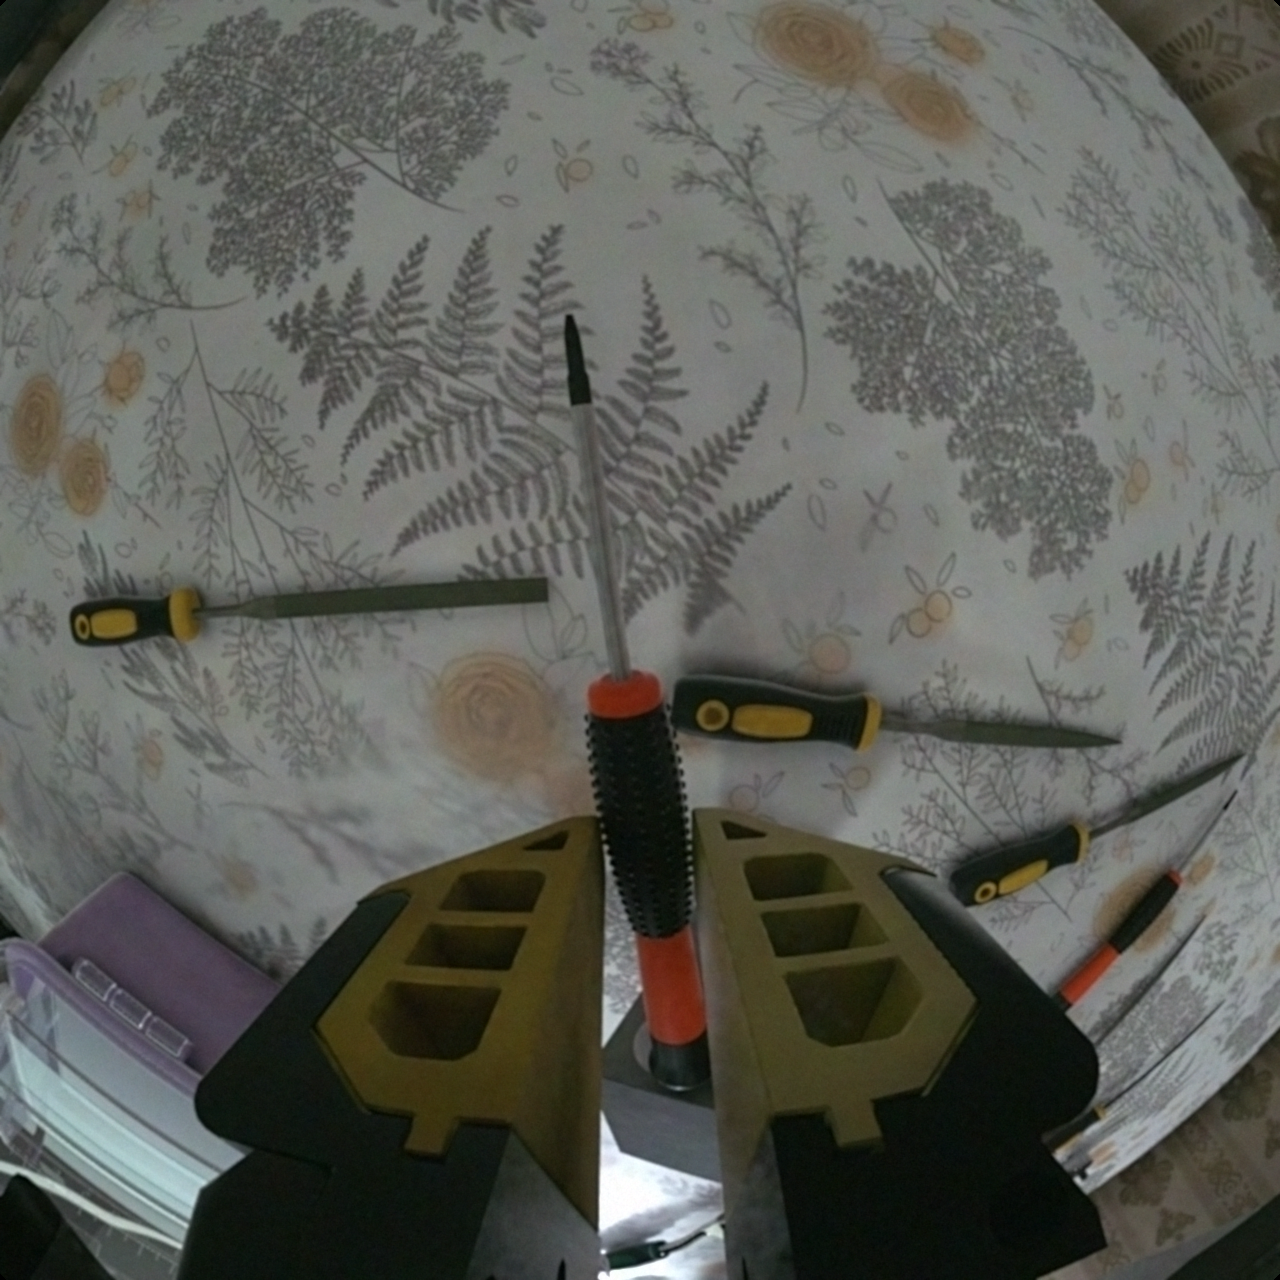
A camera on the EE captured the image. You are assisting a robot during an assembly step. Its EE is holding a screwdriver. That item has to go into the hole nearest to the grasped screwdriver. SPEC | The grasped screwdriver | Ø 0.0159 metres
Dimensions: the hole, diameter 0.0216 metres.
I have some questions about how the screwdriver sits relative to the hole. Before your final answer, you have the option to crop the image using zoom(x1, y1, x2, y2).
zoom(480, 850, 850, 1220)
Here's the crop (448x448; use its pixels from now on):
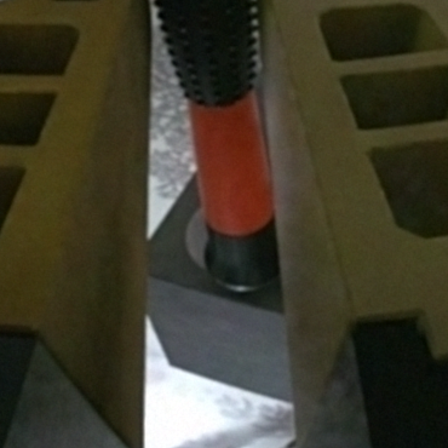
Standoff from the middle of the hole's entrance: 2.1 mm
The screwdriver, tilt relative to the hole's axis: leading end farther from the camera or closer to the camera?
Farther
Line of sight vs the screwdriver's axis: 33 degrees
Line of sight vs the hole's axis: 38 degrees
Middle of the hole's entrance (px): x=246, y=230
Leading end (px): x=247, y=258
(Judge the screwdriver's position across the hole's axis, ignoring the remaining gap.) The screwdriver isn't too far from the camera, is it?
No, it isn't.
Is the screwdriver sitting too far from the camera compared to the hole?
No
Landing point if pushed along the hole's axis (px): x=248, y=263
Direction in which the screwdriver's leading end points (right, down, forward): [0.13, 0.94, 0.31]
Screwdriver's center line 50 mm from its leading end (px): x=216, y=76
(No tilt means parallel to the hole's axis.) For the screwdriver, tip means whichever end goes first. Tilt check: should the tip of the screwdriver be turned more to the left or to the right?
right
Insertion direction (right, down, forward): [0.17, 0.95, 0.25]
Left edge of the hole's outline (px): x=192, y=241
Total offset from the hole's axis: 8.5 mm
